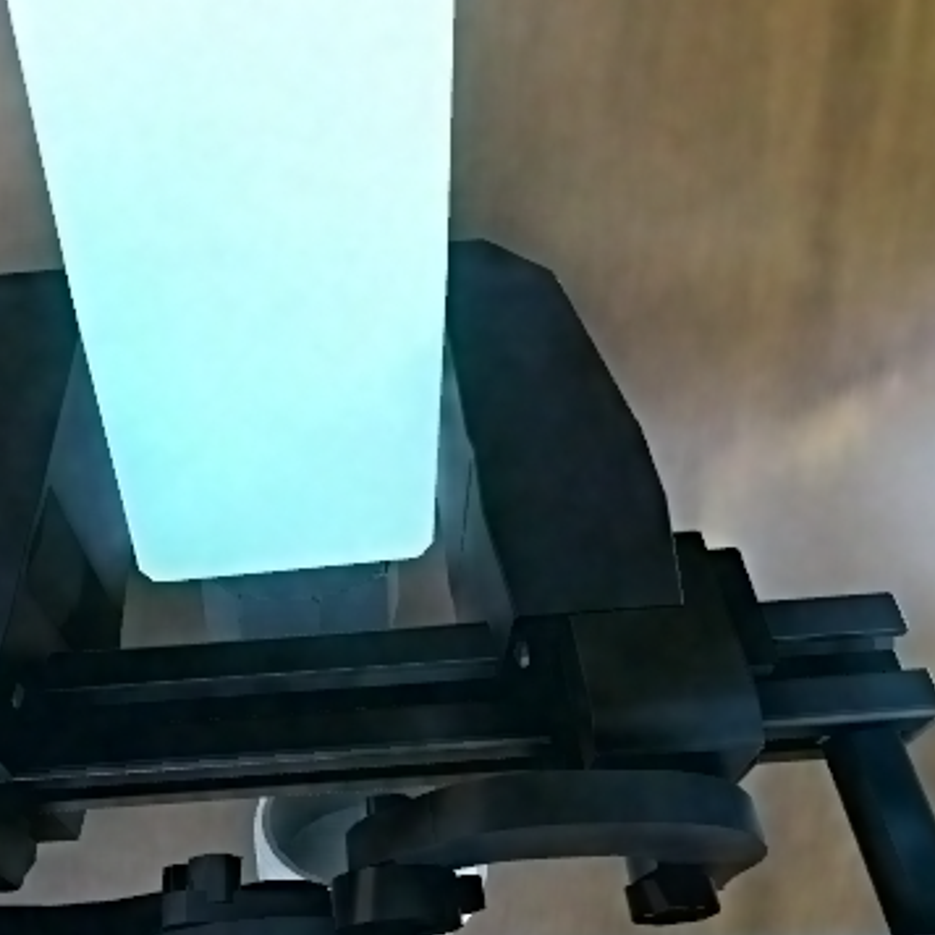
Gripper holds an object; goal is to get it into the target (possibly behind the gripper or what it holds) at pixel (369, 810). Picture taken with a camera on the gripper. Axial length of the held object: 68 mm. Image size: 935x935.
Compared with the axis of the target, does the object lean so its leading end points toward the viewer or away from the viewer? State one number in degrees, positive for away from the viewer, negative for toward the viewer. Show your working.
If it were straight, the object would be seen about 62° from end-on
It's seen about 61° from end-on
Its rear end leans 62 - 61 = 1° toward the viewer, so its leading end points away from the viewer
Answer: 1
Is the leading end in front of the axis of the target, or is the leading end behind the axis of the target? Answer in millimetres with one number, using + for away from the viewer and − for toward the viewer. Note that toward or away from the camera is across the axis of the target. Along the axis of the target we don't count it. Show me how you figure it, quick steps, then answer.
Leading end at [304, 611], target at [369, 810]
Gap along the axis ≈ 25.1 mm
Pushed straight in, it lands at [318, 797]
Its miss has a component of 16.4 px away from the viewer
Scale that way ≈ 5.63 px/mm
Offset = 16.4 / 5.63 = 2.9 mm
Answer: 2.9
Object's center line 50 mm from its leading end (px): [264, 163]
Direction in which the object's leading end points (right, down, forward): [0.08, 0.96, 0.28]
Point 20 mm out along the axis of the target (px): [359, 661]
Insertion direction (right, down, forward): [0.07, 0.96, 0.28]
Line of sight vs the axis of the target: 51°
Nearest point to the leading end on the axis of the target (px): [357, 620]
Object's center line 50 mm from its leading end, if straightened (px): [268, 162]
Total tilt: 1°
